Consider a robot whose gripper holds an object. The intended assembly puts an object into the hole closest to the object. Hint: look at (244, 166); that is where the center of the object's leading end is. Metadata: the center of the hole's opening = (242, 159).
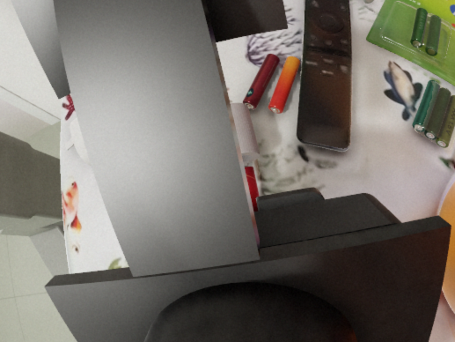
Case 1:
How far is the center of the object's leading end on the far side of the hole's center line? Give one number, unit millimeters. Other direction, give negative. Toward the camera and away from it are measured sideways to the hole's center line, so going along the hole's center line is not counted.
0
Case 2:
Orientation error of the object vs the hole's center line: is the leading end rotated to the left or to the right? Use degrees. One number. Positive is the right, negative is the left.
1
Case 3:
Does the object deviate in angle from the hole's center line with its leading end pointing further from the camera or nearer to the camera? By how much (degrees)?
9 degrees nearer
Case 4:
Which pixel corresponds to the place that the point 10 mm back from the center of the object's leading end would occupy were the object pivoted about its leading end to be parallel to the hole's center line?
(248, 182)
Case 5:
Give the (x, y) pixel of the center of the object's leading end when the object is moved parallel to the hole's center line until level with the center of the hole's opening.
(242, 158)
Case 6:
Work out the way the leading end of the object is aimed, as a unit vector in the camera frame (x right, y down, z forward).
[-0.20, -0.98, -0.05]
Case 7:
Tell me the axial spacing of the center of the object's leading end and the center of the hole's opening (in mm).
5
